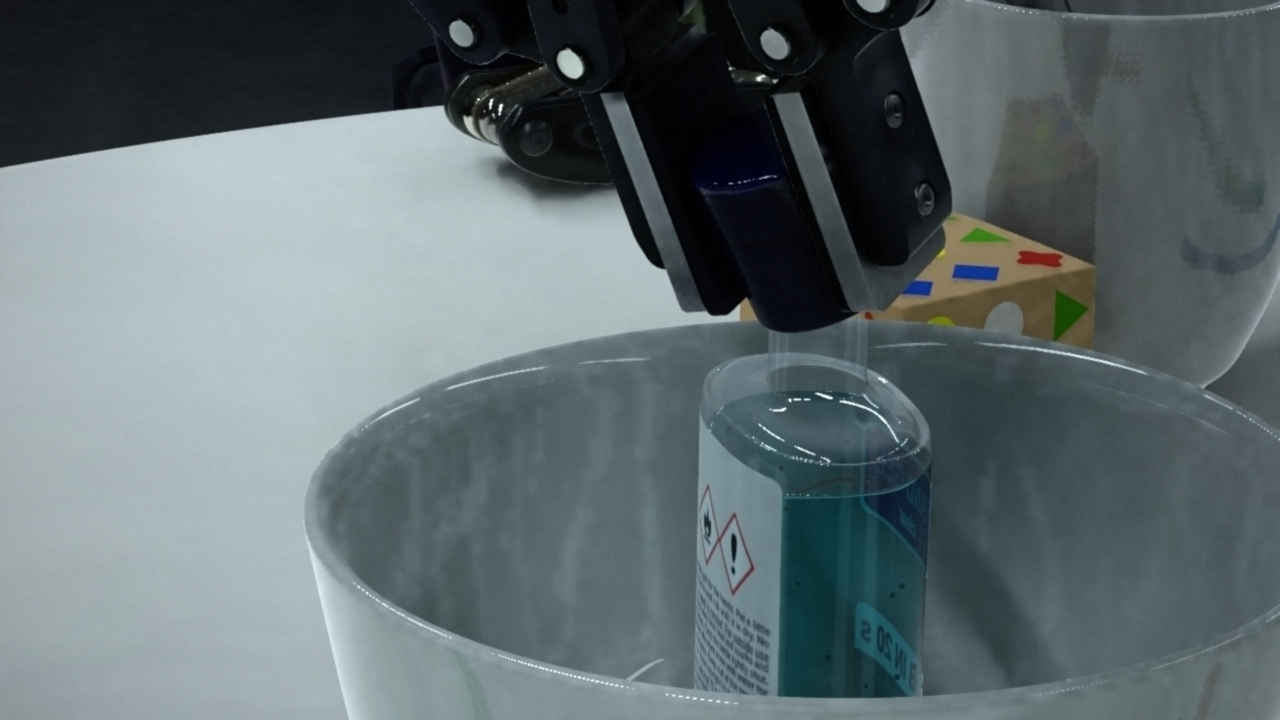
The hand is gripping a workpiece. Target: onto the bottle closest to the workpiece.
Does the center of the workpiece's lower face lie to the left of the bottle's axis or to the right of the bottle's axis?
Right
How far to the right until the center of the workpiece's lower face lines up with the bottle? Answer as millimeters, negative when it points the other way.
-1.7
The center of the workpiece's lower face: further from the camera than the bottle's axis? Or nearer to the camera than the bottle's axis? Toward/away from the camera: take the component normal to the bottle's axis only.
Further
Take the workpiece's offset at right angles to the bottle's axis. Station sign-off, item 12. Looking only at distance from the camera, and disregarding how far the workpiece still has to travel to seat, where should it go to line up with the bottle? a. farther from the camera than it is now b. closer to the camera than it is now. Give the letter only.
b
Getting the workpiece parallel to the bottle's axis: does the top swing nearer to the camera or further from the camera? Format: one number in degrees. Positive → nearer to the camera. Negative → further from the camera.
-12
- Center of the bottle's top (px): (815,380)
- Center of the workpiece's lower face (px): (829,287)
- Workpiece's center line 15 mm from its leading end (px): (793,205)
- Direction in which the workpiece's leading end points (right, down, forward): [0.39, 0.80, 0.46]
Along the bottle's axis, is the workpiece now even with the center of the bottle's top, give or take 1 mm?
No
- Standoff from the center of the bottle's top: 14.4 mm
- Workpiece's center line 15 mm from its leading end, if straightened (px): (832,191)
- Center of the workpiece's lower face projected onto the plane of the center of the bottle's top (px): (827,377)
